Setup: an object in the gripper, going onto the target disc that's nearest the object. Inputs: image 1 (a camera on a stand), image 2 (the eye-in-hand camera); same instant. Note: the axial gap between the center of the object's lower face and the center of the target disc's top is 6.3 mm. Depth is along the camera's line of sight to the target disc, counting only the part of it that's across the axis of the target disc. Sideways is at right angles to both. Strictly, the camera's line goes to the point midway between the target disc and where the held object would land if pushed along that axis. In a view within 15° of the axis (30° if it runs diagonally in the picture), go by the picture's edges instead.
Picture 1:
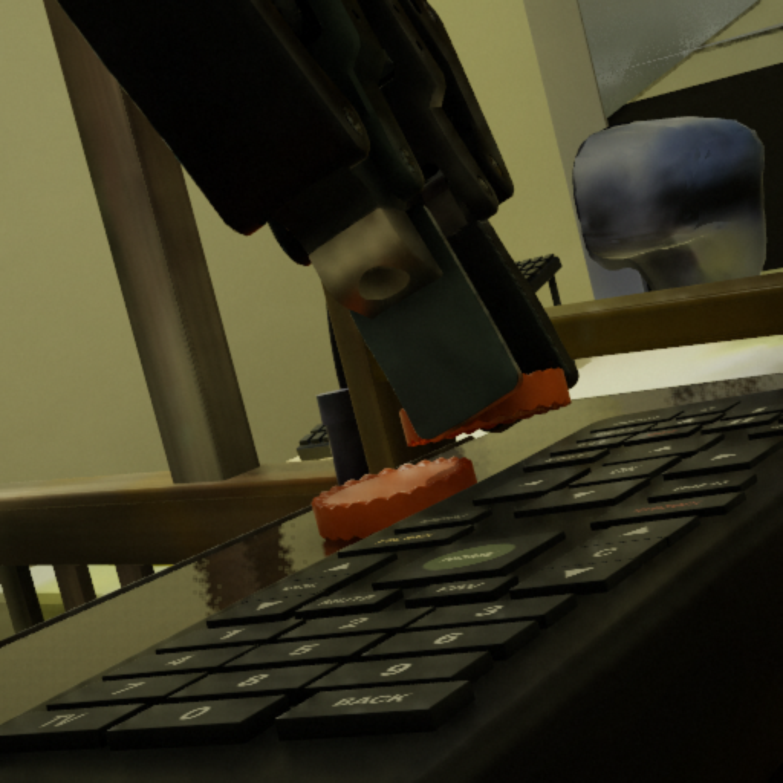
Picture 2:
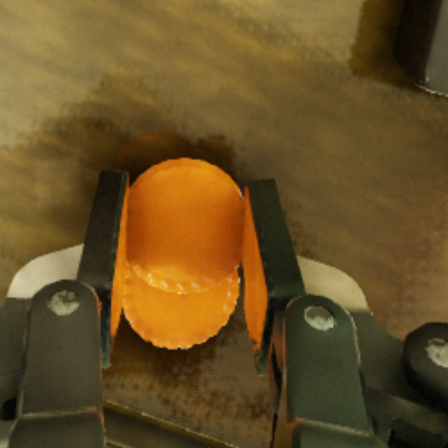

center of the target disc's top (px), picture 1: x=391, y=480
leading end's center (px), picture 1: x=489, y=425
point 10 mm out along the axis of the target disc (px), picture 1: x=377, y=430
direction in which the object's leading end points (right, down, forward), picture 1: [0.25, 0.97, -0.08]
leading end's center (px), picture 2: x=184, y=219
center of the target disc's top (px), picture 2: x=181, y=290
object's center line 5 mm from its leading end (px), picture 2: x=184, y=227
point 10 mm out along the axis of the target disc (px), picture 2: x=189, y=309
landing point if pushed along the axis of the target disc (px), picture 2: x=179, y=210
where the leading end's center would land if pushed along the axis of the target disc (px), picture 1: x=498, y=457
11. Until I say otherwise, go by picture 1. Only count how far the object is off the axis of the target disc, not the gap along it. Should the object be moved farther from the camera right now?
Yes
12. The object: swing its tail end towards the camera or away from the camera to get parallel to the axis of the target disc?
towards
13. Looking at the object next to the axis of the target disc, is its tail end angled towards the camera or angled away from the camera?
away
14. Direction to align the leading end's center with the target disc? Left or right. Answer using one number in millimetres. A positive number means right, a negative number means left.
-20.7
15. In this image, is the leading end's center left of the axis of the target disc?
no
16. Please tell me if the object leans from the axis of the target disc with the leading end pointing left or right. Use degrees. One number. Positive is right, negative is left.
0
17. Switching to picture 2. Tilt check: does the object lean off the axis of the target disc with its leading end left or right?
right
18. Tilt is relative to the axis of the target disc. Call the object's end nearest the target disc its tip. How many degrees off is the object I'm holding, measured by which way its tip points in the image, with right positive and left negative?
11°
